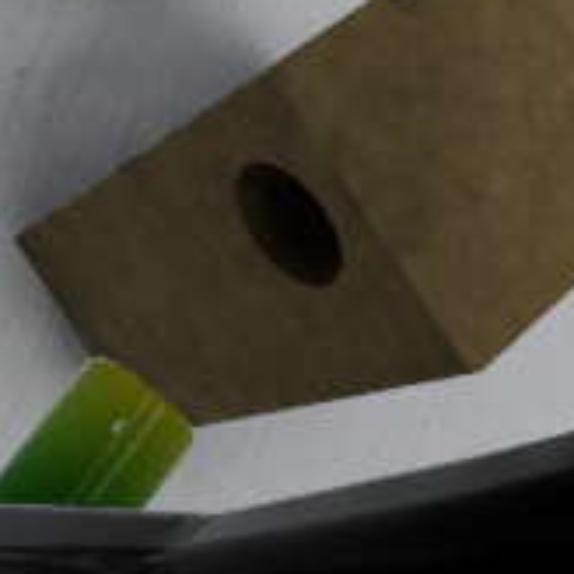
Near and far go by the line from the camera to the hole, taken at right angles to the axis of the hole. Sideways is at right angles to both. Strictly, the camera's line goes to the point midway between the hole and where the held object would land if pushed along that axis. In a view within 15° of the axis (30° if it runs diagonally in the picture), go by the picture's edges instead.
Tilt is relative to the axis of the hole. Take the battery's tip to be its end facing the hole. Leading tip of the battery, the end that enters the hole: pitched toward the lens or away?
Toward the lens
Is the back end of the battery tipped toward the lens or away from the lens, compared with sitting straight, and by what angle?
Away from the lens, 11°
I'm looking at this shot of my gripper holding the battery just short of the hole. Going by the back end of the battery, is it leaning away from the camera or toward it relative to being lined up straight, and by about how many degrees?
Away from the camera, 11°
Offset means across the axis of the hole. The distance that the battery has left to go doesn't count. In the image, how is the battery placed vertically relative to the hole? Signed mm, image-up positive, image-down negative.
-4 mm
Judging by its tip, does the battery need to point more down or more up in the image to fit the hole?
down
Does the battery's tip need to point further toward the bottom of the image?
Yes
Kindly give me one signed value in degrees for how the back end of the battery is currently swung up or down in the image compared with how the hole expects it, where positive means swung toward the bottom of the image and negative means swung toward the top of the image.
+14°
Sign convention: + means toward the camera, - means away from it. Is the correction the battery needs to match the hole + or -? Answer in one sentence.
The correction is -.
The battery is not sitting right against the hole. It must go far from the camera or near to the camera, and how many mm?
Far from the camera, by 9 mm.
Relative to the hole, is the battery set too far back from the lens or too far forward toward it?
Too far forward toward the lens, 9 mm.
